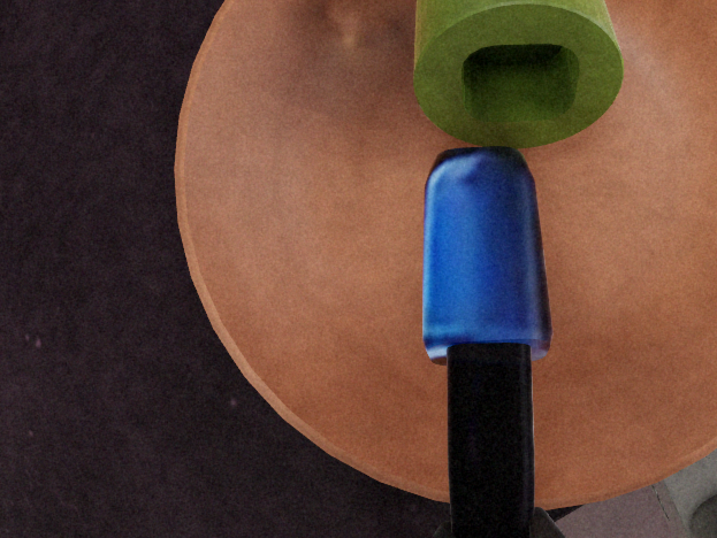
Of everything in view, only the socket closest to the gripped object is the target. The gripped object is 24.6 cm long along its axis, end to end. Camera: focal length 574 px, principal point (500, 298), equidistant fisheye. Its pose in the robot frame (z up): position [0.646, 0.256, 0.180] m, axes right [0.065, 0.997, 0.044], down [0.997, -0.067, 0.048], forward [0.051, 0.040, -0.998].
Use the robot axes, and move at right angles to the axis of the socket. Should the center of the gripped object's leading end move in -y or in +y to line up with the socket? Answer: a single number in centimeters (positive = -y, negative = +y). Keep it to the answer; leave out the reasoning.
-1.1
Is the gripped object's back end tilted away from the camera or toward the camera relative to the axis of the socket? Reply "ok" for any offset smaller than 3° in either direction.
away
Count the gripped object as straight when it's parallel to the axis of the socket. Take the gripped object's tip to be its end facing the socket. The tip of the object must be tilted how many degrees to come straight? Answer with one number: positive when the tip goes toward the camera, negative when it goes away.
-6°
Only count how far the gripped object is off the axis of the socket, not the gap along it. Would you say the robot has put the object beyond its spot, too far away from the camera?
Yes
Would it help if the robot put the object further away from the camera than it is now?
No
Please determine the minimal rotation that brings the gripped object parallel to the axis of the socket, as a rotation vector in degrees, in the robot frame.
[0, -6, 0]
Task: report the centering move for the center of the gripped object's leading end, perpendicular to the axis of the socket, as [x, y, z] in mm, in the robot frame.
[-1.4, 11.2, 3.0]
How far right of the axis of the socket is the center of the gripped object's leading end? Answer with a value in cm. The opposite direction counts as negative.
-1.1
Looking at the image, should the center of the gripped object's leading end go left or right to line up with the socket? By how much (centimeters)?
right, 1.1 cm
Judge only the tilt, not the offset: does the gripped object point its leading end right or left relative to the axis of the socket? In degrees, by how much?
right, 1°
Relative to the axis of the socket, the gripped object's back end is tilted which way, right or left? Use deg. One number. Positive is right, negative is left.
-1
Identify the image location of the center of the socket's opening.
(520, 85)
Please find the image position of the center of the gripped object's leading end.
(478, 163)
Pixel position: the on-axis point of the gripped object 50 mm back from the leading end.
(490, 387)
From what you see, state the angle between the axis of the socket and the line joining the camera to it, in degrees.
45°
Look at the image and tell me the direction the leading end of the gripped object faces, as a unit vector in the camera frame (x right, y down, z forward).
[-0.06, -0.95, 0.30]
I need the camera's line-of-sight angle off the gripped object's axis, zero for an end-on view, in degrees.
59°
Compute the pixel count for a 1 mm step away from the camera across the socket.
2.8
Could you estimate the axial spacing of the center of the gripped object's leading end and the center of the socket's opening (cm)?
2.1 cm
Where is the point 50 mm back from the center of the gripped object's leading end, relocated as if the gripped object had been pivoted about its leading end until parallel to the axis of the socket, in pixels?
(493, 381)
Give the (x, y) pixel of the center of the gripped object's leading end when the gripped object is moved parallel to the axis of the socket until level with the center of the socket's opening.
(474, 96)
